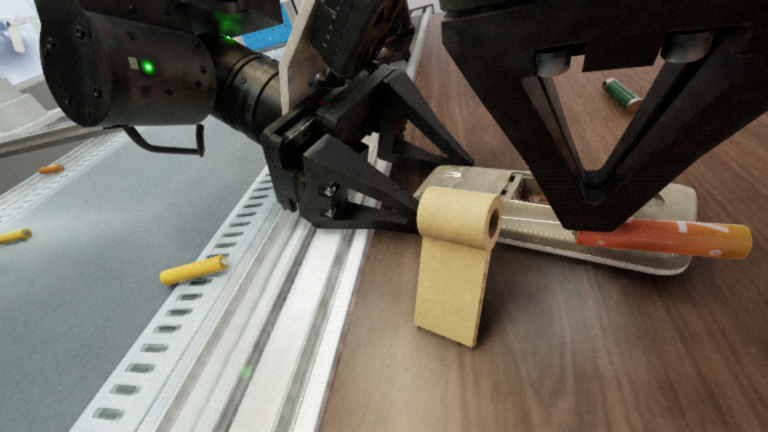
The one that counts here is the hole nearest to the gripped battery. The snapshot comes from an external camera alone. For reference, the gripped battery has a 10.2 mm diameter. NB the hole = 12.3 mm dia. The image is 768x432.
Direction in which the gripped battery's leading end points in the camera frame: [-0.91, -0.07, 0.40]
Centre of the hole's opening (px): (493,223)
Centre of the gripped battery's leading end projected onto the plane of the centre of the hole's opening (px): (493,216)
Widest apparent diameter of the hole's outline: 31 px
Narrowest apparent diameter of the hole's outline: 9 px
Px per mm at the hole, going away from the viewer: 0.7
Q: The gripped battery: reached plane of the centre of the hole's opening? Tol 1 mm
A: No
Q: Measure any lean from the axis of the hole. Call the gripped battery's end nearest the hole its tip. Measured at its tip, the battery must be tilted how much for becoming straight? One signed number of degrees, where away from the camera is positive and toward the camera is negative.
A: +10.0°
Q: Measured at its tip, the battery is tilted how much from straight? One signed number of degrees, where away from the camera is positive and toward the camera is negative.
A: -10.0°
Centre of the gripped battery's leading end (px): (572,229)
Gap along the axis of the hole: 27.4 mm
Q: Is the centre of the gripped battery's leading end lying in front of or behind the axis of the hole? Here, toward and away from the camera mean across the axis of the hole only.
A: In front
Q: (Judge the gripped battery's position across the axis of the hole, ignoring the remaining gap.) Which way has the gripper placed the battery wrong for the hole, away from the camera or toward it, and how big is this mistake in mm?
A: Toward the camera, 2.5 mm.
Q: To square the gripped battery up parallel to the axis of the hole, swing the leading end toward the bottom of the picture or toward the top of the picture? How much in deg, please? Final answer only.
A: Up, 6.2 degrees
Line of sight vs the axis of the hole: 74.6 degrees
